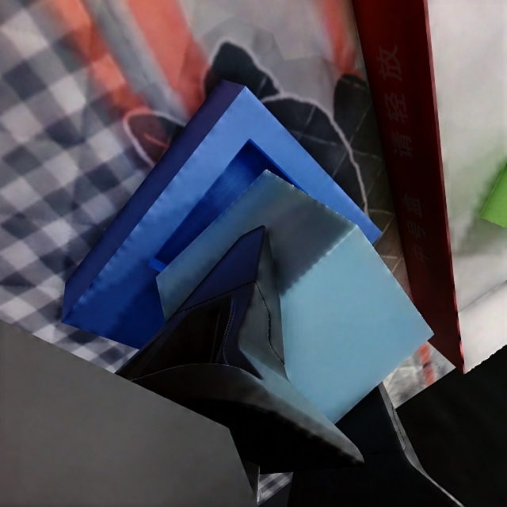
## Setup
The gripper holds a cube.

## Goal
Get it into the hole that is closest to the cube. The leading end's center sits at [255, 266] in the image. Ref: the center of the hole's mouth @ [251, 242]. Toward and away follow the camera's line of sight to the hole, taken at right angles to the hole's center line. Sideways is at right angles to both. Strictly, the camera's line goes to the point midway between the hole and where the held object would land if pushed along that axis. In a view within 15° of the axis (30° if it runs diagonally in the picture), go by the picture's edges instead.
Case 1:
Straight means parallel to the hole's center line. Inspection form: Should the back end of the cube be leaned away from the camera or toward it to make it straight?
The back end should be leaned 4° away from the camera.

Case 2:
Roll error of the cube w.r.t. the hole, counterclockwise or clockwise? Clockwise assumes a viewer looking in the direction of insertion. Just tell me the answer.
clockwise

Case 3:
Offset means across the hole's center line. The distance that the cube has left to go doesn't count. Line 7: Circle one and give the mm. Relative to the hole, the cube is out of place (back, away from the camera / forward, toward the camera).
Back, away from the camera, 6.0 mm

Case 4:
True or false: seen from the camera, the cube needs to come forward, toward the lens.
True

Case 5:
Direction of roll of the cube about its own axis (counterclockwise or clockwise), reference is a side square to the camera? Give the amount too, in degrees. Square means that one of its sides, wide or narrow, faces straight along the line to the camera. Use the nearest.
8° counterclockwise
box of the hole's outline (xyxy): [146, 137, 339, 319]
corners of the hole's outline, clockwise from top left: [249, 137], [339, 223], [252, 319], [146, 265]
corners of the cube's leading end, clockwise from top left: [155, 277], [265, 168], [339, 257], [247, 343]
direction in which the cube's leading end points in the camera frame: [-0.34, -0.43, 0.84]
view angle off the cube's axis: 35°
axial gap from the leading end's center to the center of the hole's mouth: 7.7 mm
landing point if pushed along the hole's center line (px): [249, 257]
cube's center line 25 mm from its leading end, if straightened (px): [280, 300]
